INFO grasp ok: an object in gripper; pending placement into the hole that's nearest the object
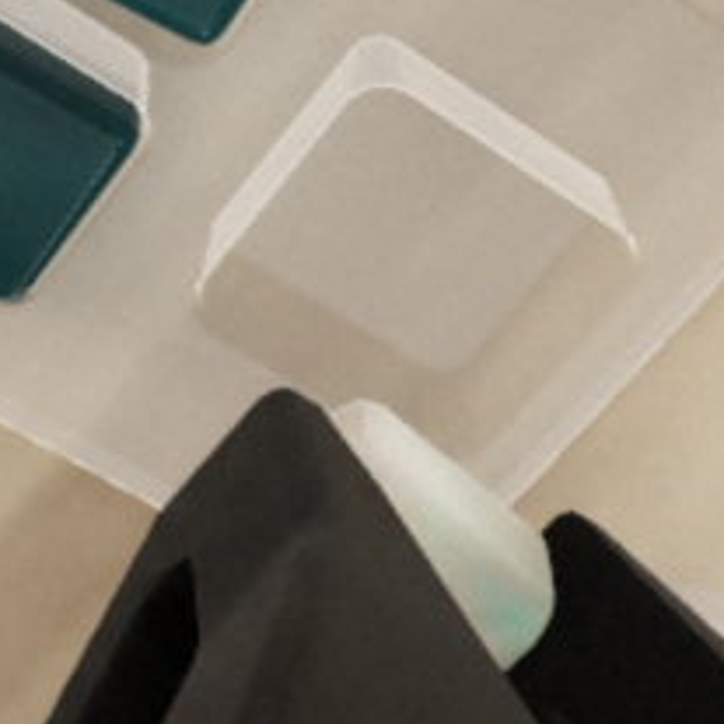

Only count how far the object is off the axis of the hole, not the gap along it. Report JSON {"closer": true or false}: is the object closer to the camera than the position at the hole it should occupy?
{"closer": false}
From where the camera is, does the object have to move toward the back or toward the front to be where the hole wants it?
front
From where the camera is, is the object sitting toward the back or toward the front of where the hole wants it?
back
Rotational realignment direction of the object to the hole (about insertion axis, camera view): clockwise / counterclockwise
counterclockwise
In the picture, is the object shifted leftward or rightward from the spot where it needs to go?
It's shifted leftward.
